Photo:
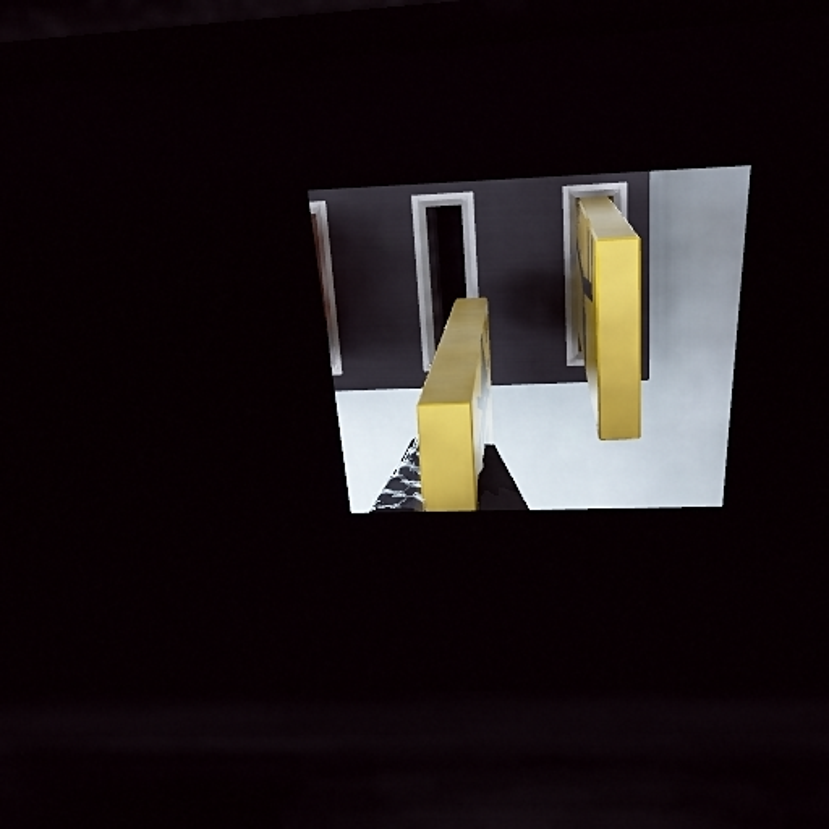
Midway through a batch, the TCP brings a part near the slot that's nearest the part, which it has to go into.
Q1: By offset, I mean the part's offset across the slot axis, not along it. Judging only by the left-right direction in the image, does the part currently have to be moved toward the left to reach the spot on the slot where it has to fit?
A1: Yes
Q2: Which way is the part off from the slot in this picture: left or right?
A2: right
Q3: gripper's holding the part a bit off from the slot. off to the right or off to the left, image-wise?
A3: to the right
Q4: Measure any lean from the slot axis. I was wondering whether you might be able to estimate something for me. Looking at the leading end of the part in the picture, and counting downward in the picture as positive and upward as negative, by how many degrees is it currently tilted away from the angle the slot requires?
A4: +3°
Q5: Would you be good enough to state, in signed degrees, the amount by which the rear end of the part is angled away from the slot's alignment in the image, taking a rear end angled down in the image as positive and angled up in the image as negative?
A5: -3°
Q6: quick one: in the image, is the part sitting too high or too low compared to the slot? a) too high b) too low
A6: b
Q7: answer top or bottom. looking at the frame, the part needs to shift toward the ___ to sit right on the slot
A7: top
